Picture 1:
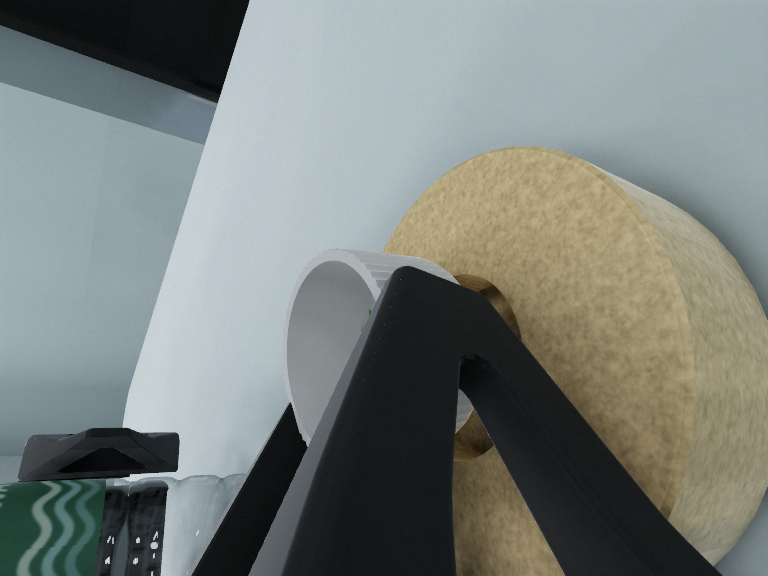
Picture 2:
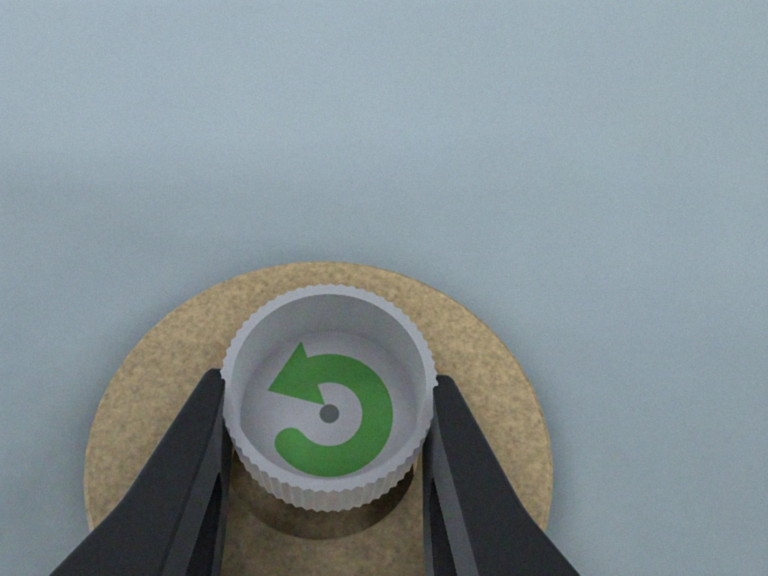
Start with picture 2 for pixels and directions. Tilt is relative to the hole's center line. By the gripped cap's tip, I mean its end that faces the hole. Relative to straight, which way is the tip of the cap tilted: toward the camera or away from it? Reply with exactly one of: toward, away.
away

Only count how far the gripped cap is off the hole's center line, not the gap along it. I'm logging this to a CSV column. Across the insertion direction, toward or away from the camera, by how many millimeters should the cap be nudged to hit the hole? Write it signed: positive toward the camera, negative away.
1.1

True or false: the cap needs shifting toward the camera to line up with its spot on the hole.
True

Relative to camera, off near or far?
Far

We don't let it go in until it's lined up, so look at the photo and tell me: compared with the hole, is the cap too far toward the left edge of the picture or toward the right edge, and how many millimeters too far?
Toward the right edge, 1.2 mm

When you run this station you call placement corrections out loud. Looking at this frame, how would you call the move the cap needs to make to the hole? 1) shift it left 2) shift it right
1

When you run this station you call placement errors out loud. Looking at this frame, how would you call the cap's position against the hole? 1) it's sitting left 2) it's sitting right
2
